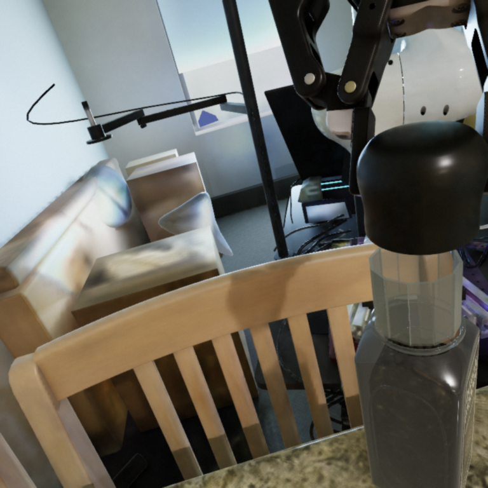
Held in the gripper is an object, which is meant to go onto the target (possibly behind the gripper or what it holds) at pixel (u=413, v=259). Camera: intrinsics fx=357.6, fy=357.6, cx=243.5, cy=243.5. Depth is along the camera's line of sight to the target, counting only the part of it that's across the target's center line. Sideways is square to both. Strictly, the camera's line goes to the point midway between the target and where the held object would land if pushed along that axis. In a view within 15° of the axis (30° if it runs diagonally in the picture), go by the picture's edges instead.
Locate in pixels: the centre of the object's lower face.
(418, 225)
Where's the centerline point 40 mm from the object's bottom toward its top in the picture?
(418, 139)
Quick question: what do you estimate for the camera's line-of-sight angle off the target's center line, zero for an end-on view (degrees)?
58°
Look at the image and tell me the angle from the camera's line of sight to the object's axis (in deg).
58°
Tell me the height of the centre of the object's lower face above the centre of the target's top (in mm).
18.2 mm
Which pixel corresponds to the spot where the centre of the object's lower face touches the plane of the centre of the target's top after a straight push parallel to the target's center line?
(419, 259)
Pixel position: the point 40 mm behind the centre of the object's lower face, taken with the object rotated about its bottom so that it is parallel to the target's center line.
(416, 137)
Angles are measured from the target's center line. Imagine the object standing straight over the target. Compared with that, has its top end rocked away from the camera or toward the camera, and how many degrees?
Toward the camera, 4 degrees.
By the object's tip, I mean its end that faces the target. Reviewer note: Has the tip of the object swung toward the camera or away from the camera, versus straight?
The tip has swung 4° away from the camera.
